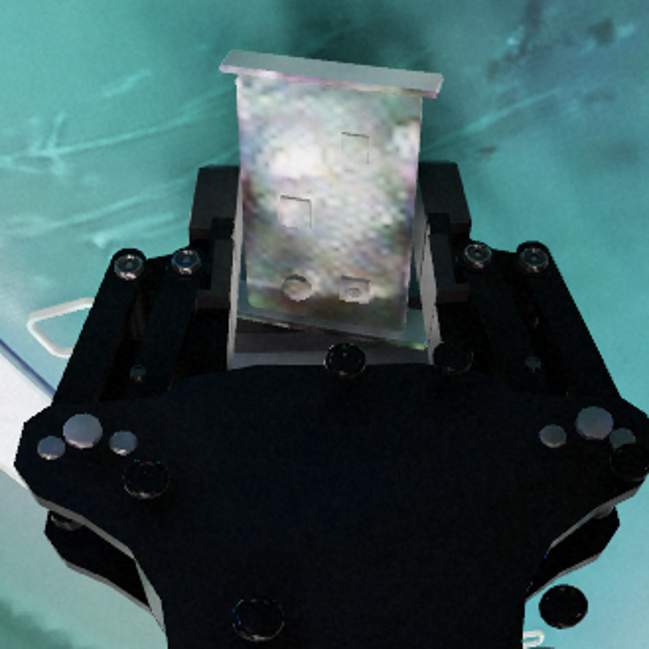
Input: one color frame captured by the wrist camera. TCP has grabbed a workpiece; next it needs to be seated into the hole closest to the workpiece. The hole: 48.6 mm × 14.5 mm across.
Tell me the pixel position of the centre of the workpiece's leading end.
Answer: (327, 317)
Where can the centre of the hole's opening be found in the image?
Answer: (328, 325)
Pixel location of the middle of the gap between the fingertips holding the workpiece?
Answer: (327, 192)
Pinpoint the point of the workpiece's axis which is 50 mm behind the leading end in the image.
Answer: (329, 130)
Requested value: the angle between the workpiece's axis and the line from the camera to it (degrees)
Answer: 44°
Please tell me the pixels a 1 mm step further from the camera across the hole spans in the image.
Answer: 3.4
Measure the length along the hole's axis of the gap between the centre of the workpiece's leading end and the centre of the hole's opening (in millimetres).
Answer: 3 mm
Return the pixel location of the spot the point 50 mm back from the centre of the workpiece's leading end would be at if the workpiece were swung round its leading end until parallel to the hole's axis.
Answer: (324, 141)
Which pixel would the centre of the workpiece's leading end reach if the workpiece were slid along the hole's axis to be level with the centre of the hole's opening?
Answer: (327, 325)
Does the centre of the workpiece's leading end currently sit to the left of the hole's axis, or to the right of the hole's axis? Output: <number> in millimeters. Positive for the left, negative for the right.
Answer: 0
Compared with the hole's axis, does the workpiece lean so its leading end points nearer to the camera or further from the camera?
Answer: Nearer
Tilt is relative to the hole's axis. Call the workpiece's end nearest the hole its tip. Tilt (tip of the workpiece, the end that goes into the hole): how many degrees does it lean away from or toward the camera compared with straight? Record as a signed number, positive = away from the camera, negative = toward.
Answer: -4°
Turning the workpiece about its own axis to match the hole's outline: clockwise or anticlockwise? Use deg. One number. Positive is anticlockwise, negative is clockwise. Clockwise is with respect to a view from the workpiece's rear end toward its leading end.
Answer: 16
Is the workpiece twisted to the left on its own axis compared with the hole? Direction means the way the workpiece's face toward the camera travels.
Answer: Yes
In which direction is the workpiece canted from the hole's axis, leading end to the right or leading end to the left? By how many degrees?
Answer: Left, 1°
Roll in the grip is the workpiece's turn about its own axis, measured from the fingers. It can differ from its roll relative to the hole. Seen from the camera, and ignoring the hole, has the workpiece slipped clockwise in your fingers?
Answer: Yes
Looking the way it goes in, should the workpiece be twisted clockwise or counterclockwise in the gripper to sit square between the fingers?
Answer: It should be twisted counterclockwise in the gripper.
